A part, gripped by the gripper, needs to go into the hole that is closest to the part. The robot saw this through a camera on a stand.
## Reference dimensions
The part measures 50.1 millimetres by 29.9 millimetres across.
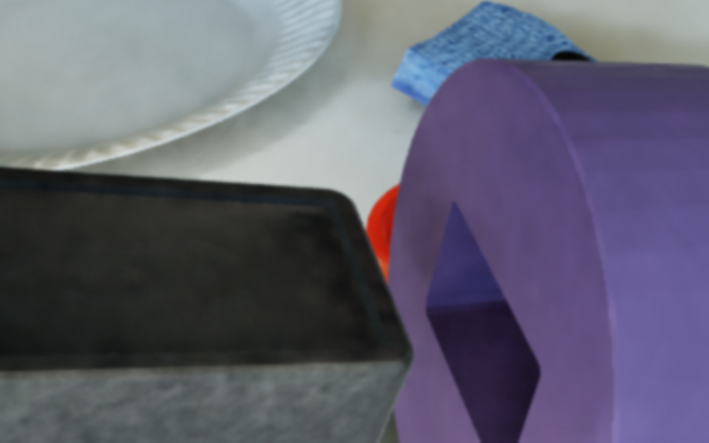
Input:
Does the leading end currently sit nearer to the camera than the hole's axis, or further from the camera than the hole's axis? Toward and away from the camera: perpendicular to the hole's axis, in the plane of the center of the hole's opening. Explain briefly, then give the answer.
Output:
Leading end at (360, 329), hole at (476, 335)
Gap along the axis ≈ 24.7 mm
Pushed straight in, it lands at (482, 317)
Its miss has a component of 7.2 px nearer to the camera
Scale that way ≈ 1.96 px/mm
Offset = 7.2 / 1.96 = 3.7 mm
So: Nearer
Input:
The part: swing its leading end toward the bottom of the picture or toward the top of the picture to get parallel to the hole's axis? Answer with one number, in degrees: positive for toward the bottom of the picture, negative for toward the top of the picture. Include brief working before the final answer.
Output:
Leading end at (360, 329)
50 mm back along its center line: (65, 332)
If it were straight, that would be at (59, 361)
The difference has a component of 27.7 px toward the top of the picture
At about 6.34 px/mm, that's 27.7 / 6.34 = 4.4 mm
Its back end leans asin(4.4 / 50) = 5° that way, so its leading end points toward the bottom of the picture
So: -5
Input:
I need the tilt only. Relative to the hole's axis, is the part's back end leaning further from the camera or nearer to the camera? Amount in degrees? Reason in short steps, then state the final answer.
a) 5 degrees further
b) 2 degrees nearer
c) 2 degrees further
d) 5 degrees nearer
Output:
If it were straight, the part would be seen about 73° from end-on
It's seen about 68° from end-on
Its back end leans 73 - 68 = 5° nearer to the camera, so its leading end points further from the camera
So: d
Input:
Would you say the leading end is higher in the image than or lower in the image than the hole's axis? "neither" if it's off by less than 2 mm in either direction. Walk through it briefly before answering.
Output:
Leading end at (360, 329), hole at (476, 335)
Gap along the axis ≈ 24.7 mm
Pushed straight in, it lands at (482, 317)
Its miss has a component of 18.1 px toward the top of the picture
Scale that way ≈ 5.12 px/mm
Offset = 18.1 / 5.12 = 3.5 mm
So: Higher
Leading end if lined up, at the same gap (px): (355, 349)
